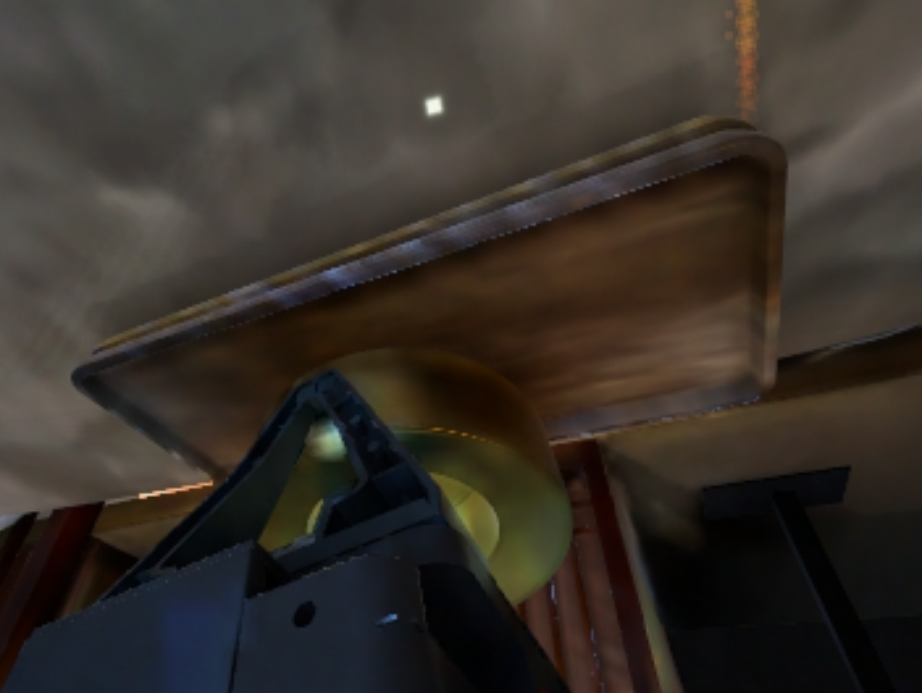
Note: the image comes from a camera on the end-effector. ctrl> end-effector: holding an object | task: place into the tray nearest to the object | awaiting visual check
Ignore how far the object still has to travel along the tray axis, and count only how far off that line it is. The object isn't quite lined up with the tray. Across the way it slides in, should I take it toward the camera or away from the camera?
toward
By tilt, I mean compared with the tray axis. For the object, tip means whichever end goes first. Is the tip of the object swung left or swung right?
It's swung left.
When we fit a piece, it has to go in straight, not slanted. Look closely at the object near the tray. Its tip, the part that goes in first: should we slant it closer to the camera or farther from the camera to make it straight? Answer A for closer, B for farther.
A
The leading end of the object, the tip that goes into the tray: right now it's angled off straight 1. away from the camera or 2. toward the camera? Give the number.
1
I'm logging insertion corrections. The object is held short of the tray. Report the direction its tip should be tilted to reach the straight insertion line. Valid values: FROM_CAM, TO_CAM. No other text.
TO_CAM
